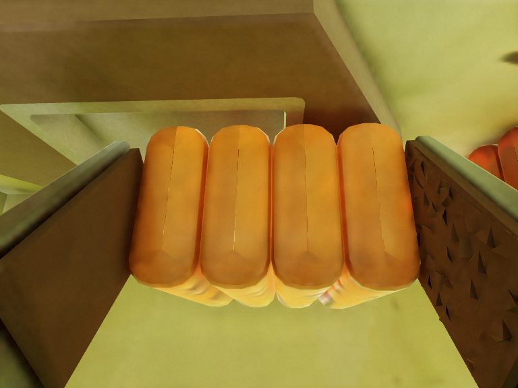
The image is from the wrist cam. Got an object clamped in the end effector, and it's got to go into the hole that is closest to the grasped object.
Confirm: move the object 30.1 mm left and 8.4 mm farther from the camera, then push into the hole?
No. Tilt the object's rear end 3° farther from the camera, pivoting on its leading end. Then make that move, and guide it straight in.
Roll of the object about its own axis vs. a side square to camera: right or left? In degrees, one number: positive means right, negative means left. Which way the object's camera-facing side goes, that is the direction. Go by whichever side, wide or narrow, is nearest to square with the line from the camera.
-1
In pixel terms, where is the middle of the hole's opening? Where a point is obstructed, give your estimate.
(188, 168)
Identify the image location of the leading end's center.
(274, 178)
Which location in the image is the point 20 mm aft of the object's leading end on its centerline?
(274, 235)
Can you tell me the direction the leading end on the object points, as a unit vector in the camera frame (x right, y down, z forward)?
[0.02, -0.93, 0.37]
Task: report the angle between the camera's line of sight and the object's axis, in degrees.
66
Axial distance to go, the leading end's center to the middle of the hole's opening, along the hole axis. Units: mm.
5.8 mm
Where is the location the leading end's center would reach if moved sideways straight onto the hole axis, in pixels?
(187, 183)
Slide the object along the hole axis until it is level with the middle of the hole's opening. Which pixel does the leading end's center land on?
(274, 163)
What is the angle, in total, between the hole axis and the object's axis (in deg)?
3
